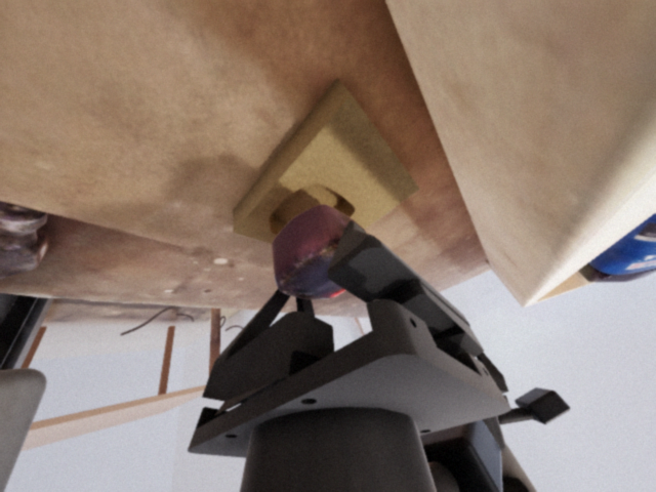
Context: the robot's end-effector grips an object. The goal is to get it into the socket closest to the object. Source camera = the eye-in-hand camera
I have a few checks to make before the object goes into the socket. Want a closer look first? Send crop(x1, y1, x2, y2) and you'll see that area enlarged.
crop(240, 120, 420, 300)
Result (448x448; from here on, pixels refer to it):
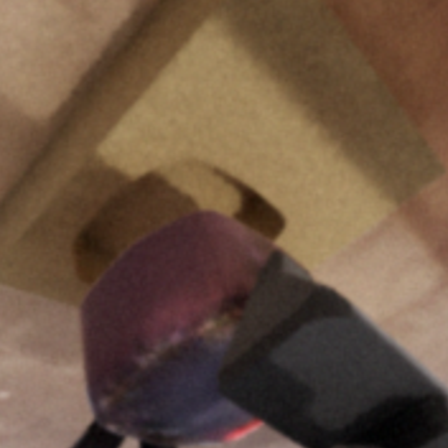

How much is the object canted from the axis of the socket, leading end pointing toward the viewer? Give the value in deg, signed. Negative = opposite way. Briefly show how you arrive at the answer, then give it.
Leading end at [197, 296]
20 mm back along its center line: [213, 345]
If it were straight, that would be at [214, 349]
The difference has a component of 3.9 px toward the viewer
At about 1.63 px/mm, that's 3.9 / 1.63 = 2.4 mm
Its rear end leans asin(2.4 / 20) = 7° that way, so its leading end points away from the viewer
=> -7

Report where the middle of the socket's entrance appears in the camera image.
[183, 244]

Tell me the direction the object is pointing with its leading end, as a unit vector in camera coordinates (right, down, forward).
[-0.26, -0.73, 0.63]

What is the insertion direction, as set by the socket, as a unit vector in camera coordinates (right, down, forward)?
[-0.27, -0.80, 0.53]

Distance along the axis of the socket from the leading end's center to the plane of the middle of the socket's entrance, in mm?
22.6 mm
